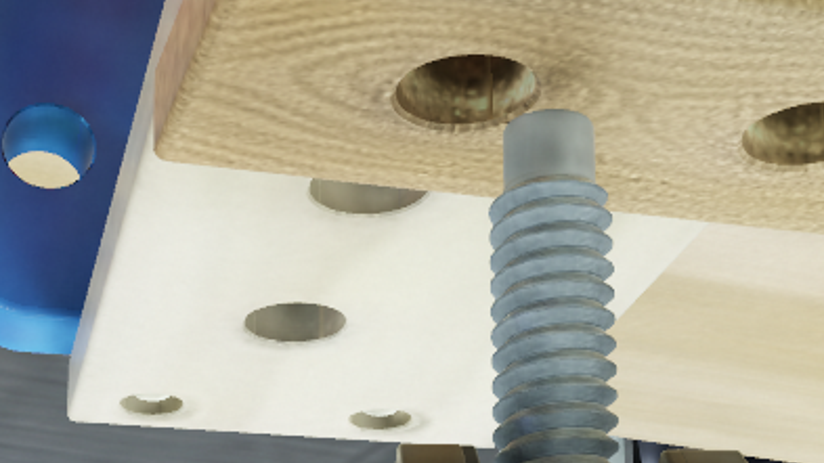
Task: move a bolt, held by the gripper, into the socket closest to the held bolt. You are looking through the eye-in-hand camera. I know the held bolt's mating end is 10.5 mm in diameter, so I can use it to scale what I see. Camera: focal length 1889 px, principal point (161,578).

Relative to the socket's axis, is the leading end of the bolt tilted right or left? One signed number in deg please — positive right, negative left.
1
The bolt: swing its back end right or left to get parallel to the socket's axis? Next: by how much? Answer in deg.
Right, 1°
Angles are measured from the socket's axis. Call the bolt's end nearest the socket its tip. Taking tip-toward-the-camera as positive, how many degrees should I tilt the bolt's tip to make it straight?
-3 degrees
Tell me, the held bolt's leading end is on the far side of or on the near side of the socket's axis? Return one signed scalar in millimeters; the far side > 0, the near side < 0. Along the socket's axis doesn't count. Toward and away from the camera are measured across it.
-0.5
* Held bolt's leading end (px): (548,126)
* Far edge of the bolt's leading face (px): (548,145)
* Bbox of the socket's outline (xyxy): [395, 57, 535, 128]
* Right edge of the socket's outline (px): (536,88)
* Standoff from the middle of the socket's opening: 4.4 mm
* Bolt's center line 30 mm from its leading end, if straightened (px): (561,427)
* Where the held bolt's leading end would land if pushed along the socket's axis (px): (546,84)
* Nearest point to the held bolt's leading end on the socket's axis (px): (466,135)
